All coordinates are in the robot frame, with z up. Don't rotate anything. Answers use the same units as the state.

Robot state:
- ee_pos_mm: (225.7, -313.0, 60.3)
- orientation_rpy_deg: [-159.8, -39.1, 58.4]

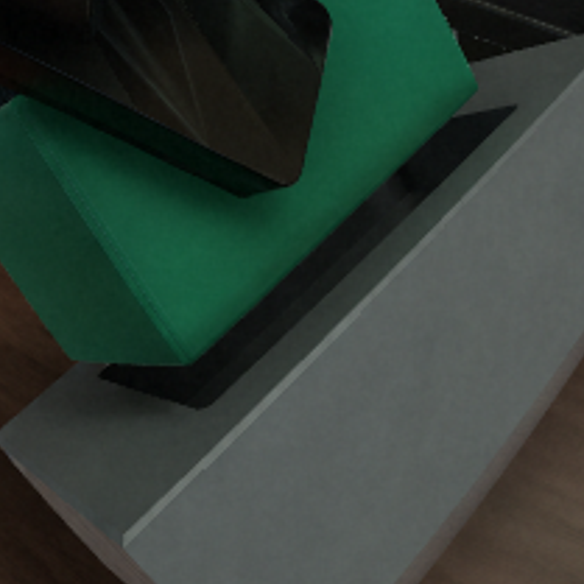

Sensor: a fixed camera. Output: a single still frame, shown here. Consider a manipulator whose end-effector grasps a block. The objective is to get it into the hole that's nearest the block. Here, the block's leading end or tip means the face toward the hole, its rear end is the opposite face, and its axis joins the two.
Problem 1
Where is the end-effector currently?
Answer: (225.7, -313.0, 60.3)
